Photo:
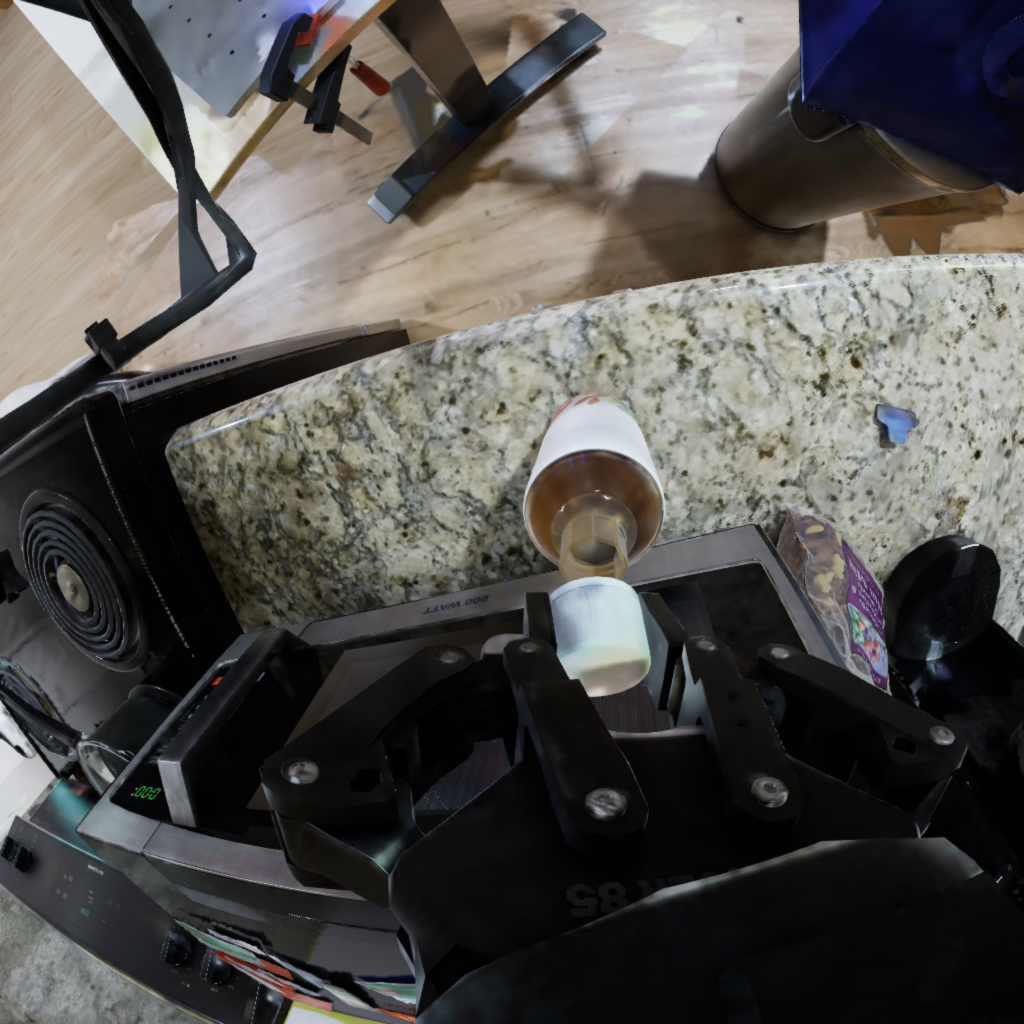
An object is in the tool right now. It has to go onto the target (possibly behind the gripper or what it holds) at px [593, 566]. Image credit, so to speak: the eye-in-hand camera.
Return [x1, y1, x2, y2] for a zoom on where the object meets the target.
[480, 490, 700, 710]
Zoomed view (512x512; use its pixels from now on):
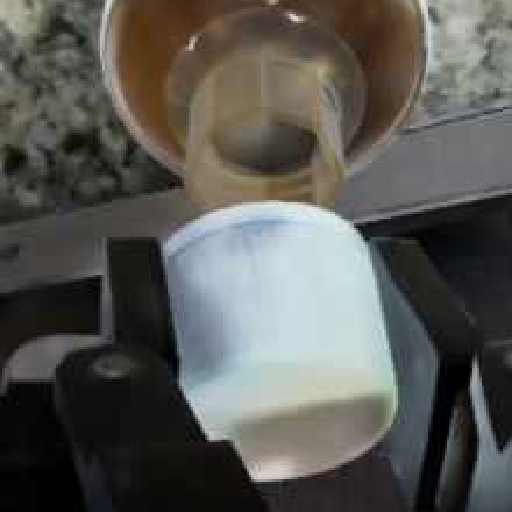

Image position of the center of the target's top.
[264, 178]

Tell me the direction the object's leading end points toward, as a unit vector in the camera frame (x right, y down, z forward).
[0.01, -0.66, 0.75]

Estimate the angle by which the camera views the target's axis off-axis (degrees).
29 deg

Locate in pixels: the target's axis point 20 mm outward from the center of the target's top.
[264, 246]

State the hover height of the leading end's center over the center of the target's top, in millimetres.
27.9 mm

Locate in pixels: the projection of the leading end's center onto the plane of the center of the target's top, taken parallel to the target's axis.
[261, 176]

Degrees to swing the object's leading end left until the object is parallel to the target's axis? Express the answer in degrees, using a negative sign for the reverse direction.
-5

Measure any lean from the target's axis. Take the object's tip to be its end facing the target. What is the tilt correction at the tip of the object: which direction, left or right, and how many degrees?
Right, 5°

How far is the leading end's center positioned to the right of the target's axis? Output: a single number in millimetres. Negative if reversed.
-0.4

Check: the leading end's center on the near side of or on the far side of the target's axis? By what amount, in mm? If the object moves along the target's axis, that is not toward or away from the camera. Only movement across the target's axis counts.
Near side, 0.3 mm

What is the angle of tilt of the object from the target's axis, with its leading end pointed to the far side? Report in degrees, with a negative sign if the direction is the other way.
-19

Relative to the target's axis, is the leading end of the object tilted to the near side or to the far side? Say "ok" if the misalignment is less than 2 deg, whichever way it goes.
Near side

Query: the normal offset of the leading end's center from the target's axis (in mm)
0.5 mm
